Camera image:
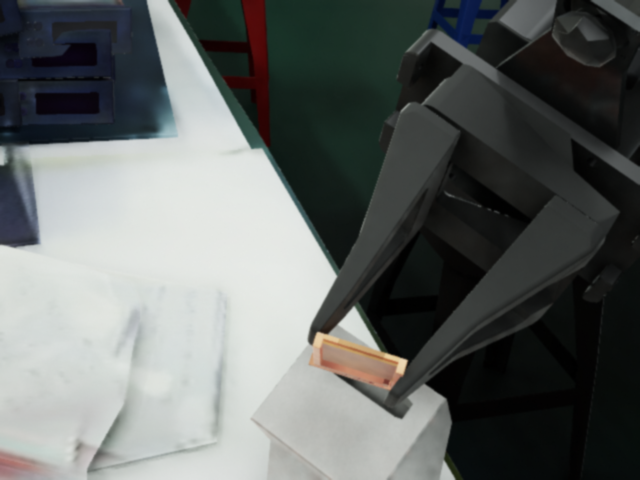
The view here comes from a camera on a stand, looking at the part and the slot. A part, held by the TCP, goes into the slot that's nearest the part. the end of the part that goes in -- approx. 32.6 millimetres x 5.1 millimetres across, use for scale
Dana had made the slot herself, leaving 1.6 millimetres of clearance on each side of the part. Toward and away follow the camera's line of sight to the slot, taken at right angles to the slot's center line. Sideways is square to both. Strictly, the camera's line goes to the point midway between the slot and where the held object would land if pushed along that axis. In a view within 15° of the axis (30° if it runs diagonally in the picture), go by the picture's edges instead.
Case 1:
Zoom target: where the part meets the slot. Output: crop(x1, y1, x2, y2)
crop(290, 290, 460, 460)
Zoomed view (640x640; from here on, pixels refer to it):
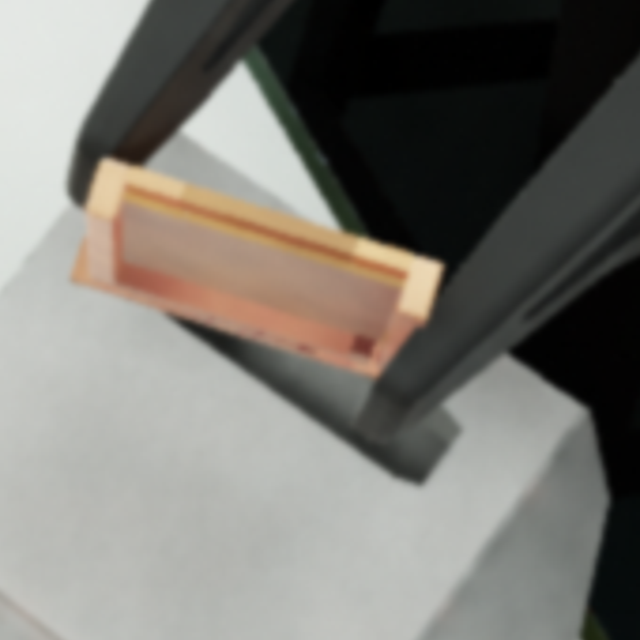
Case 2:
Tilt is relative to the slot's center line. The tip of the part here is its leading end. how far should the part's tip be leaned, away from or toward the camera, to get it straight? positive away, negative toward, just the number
-11°
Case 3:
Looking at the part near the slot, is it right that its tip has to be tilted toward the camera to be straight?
Yes
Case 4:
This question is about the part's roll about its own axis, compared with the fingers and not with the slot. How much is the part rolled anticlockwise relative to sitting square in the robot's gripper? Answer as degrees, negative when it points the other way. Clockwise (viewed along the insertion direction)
21
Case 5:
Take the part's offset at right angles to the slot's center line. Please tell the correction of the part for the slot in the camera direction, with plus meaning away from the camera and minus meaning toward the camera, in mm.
+1.1 mm
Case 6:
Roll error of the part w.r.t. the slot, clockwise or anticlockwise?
Anticlockwise
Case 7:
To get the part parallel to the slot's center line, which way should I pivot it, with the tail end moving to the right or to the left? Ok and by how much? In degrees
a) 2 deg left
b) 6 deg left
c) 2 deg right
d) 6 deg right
b
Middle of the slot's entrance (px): [289, 348]
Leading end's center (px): [249, 315]
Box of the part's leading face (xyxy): [70, 239, 430, 392]
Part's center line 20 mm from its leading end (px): [257, 274]
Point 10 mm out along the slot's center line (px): [274, 316]
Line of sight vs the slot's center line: 19 deg
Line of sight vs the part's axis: 10 deg
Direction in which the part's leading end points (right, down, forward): [0.00, 0.31, 0.95]
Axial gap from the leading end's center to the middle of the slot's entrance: 16.4 mm
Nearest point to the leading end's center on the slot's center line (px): [264, 295]
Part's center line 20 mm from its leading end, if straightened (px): [214, 243]
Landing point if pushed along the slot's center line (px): [275, 368]
